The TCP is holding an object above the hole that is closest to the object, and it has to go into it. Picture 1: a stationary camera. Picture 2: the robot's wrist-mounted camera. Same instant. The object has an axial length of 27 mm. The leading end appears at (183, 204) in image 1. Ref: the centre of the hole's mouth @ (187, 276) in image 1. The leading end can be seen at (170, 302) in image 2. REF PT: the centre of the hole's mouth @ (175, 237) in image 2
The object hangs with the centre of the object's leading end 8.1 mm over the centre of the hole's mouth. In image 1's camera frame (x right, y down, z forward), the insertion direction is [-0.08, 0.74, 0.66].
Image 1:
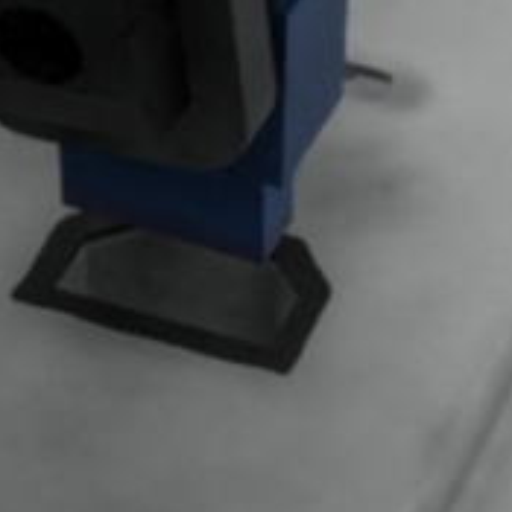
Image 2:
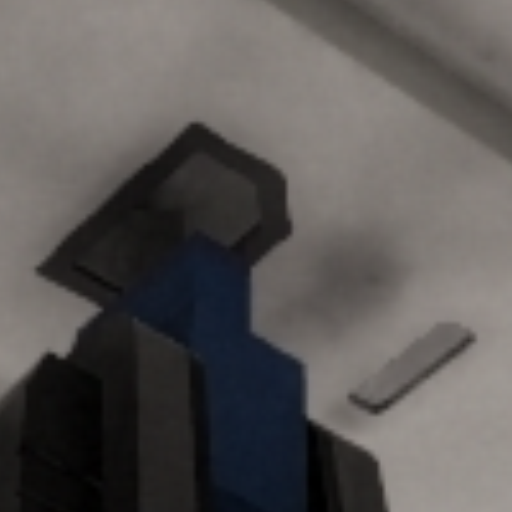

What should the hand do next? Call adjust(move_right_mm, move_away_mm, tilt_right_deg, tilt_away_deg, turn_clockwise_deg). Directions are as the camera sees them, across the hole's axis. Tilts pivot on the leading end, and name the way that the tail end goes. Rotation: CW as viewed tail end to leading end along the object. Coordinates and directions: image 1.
adjust(0.1, 0.3, -2, 0, 0)
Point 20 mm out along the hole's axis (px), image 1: (180, 85)
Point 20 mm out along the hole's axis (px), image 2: (168, 411)
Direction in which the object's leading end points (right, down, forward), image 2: [0.02, -0.62, 0.79]
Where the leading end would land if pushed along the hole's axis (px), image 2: (173, 235)
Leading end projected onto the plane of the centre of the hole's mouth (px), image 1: (186, 278)
